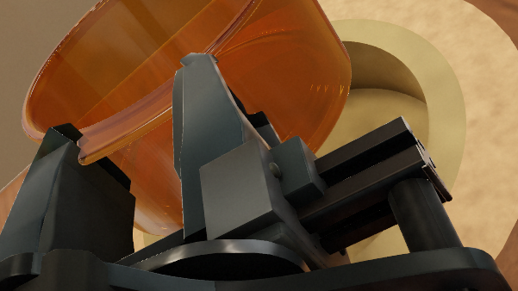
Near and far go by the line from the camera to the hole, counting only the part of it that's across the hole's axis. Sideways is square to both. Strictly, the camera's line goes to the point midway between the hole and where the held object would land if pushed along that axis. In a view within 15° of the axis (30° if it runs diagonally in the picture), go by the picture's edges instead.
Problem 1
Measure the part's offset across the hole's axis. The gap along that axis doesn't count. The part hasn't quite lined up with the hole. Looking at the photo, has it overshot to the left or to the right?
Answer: It has overshot to the left.
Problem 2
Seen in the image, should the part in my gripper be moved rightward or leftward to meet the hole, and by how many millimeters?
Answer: Rightward, 5.8 mm
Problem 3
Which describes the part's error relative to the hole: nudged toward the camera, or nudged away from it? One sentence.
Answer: It's nudged away from the camera.
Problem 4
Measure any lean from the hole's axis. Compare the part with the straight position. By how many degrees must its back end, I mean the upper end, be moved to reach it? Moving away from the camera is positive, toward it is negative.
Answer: -7°
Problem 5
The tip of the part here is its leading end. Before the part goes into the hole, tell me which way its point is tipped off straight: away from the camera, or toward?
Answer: Toward
